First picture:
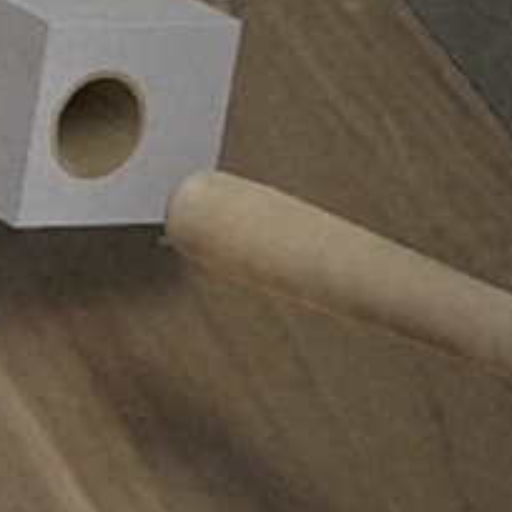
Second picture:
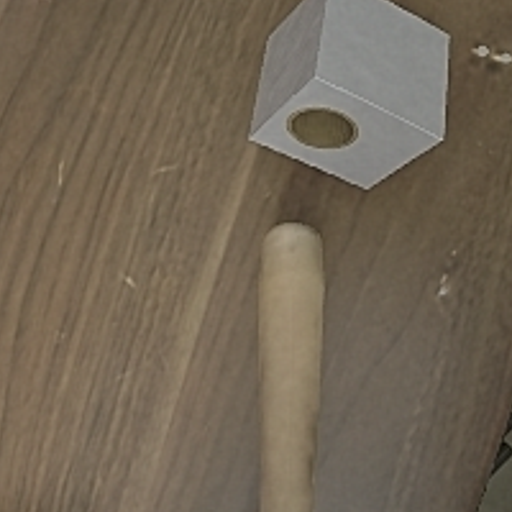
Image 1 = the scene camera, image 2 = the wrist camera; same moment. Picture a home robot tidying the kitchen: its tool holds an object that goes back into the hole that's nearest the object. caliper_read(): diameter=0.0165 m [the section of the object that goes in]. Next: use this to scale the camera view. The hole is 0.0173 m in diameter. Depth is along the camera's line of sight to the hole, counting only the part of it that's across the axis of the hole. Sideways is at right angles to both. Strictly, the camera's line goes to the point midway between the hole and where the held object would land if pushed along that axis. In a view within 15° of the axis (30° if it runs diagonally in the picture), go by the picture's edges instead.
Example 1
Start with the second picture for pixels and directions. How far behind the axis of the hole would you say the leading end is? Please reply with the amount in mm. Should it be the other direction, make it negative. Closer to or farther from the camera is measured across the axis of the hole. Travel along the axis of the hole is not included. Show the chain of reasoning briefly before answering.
The second picture: leading end at x=292, y=231, hole at x=322, y=128
The first picture: leading end at x=189, y=208, hole at x=98, y=124
Let g be the gap along the axis, d the offset away from the second picture's camera, and s the offset to the right in the second picture
s ≈ -3.8 mm
In the second picture it looks 28.1 mm out along the axis: 0.81 g + 0.58 d + 0.01 s = 28.1
In the first picture it looks 4.9 mm across the axis (down is positive): 0.64 d - 0.77 s = 4.9
Solving: g = 32.5 mm, d = 3.1 mm
=> 3.1
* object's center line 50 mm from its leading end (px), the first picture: x=391, y=289
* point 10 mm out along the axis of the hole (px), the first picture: x=130, y=142
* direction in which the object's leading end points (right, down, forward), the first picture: [-0.62, -0.27, 0.74]
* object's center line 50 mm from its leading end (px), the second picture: x=289, y=413
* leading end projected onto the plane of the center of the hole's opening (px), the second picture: x=307, y=132
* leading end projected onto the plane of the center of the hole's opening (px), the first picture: x=84, y=149

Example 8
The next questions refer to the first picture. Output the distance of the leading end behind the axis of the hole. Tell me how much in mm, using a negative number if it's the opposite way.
0.0
